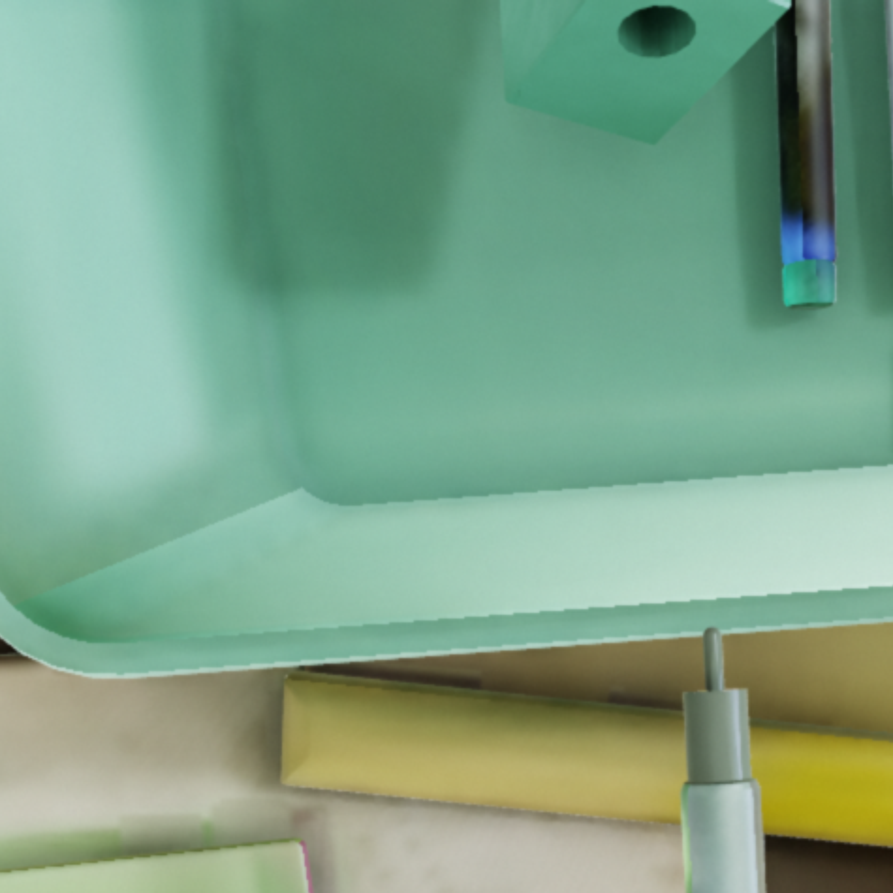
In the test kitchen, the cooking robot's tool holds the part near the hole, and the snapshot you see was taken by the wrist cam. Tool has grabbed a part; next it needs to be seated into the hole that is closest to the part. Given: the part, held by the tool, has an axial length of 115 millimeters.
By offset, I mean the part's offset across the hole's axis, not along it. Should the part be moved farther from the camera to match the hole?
Yes
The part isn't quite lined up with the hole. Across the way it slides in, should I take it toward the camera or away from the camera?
away
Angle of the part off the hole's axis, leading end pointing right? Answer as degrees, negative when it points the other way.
1
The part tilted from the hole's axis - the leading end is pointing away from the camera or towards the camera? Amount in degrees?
10 deg towards
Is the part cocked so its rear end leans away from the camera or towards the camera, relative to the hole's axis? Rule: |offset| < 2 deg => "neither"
Away
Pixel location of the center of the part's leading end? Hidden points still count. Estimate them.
[711, 626]
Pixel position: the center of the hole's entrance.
[656, 32]
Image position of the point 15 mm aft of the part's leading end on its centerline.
[718, 753]
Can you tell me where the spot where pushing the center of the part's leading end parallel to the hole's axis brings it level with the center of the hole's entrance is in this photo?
[668, 9]
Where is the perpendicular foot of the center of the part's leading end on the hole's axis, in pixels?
[697, 635]
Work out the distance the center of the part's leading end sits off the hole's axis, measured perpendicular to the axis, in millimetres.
5
